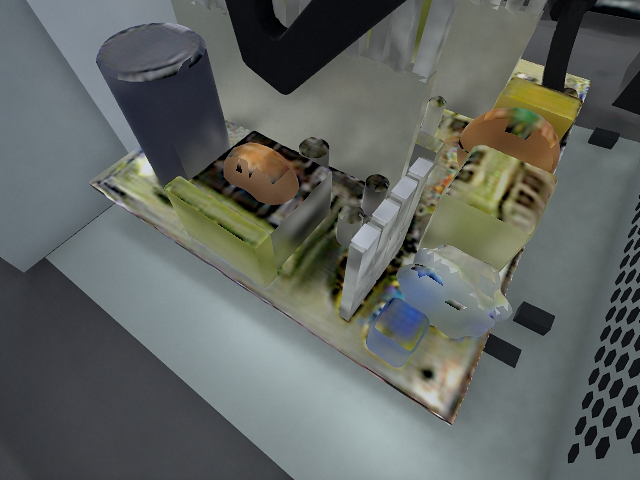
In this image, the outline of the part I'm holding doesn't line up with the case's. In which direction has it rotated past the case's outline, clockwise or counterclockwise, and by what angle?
Counterclockwise, 2°.
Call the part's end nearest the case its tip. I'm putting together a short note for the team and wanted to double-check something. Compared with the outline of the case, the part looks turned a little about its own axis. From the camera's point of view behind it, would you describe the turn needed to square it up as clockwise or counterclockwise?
Clockwise
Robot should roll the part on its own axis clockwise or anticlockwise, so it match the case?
clockwise
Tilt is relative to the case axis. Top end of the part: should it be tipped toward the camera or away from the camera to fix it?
away
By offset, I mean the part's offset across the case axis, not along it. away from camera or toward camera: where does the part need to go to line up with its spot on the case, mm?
toward camera, 22.4 mm
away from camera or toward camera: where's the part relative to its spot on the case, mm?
away from camera, 22.4 mm
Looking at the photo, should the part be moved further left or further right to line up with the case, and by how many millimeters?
Further left, 6.2 mm
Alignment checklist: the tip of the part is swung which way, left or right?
left
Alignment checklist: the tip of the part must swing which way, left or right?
right
